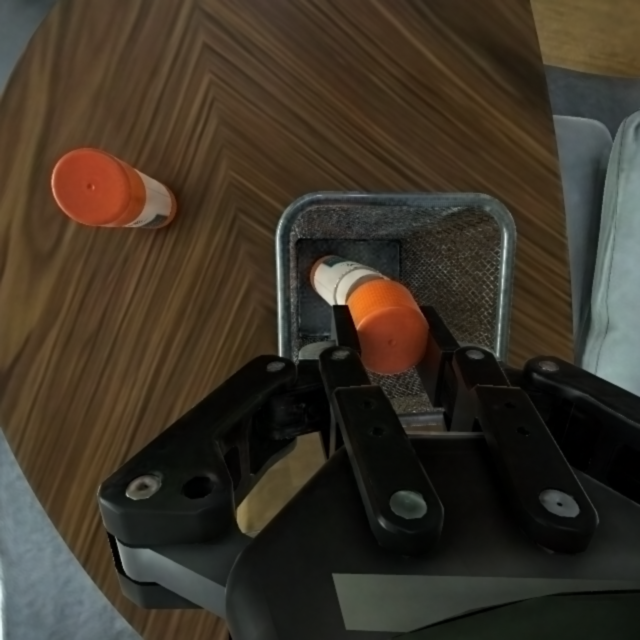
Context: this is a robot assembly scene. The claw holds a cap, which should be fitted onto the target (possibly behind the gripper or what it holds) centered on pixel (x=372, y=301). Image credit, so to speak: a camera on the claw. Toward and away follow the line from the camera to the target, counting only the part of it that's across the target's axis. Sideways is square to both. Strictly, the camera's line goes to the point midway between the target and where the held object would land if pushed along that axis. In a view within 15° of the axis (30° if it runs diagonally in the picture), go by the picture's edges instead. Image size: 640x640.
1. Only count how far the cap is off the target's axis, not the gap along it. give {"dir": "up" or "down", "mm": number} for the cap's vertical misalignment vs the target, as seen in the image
{"dir": "down", "mm": 2.2}
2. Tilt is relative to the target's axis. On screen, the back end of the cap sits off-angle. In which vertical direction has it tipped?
Down
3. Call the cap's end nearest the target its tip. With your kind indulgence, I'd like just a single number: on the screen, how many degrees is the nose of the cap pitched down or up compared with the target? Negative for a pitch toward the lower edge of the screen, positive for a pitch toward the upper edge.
+15.7°
